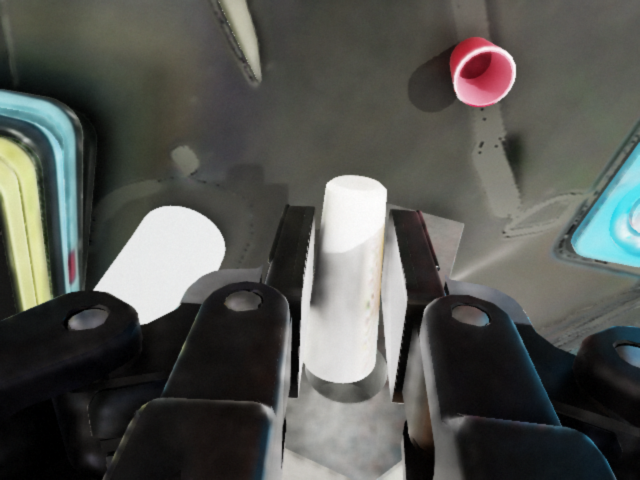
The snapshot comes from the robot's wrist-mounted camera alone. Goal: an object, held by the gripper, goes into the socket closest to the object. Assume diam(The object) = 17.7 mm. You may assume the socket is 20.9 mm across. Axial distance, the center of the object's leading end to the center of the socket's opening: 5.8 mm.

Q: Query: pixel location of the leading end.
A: [338, 358]
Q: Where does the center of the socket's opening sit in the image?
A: [346, 367]
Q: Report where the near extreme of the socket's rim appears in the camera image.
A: [342, 403]
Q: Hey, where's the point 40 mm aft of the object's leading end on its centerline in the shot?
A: [354, 204]
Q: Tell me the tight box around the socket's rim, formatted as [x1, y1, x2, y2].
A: [305, 335, 387, 403]
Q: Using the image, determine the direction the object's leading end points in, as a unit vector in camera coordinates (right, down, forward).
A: [-0.07, 0.90, 0.42]
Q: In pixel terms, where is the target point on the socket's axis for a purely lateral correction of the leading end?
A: [348, 352]
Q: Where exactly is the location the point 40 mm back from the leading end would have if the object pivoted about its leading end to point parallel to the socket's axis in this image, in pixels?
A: [351, 222]
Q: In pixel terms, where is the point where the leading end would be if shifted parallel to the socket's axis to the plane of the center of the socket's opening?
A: [337, 373]
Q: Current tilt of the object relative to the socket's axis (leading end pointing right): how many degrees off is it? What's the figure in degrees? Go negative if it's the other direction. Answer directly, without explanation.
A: 0
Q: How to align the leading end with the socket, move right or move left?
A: Right
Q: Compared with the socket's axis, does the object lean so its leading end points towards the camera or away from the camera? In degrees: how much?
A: Towards, 12°
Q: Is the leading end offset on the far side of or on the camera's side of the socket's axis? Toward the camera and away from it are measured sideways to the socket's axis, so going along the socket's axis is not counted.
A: Camera's side
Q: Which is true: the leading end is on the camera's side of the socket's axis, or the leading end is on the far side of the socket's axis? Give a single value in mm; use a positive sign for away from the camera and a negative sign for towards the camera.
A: -2.3
